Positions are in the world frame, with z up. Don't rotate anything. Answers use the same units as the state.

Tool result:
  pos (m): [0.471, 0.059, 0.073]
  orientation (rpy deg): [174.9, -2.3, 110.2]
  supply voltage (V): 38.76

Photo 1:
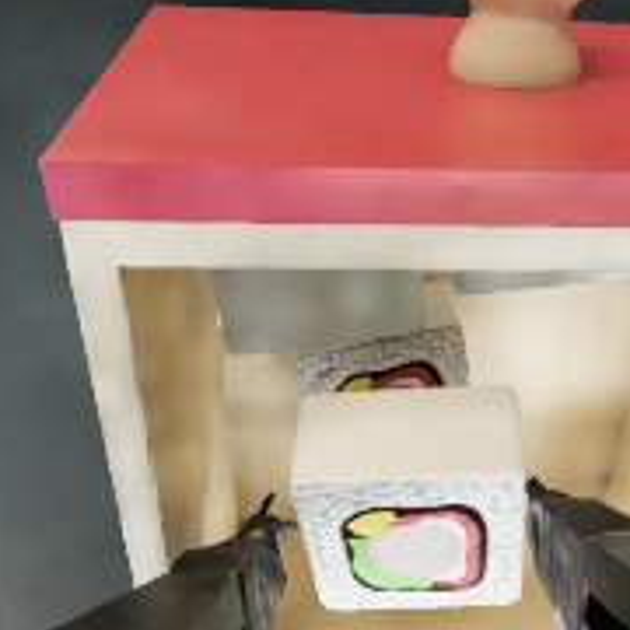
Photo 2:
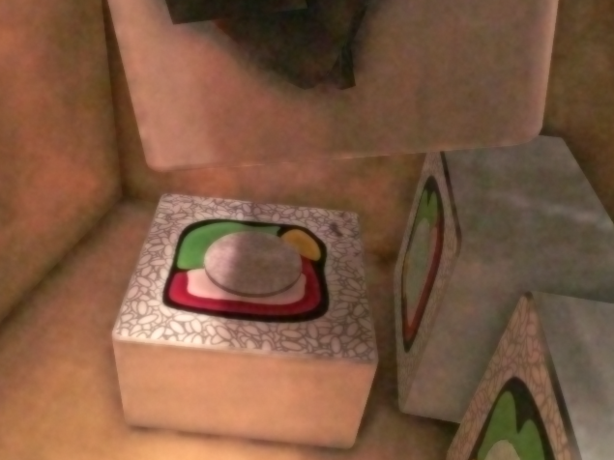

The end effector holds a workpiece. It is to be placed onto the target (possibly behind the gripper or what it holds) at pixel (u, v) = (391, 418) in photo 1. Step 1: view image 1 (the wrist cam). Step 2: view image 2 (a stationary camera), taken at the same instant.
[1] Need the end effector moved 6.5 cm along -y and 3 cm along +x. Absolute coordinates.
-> [0.501, -0.006, 0.073]
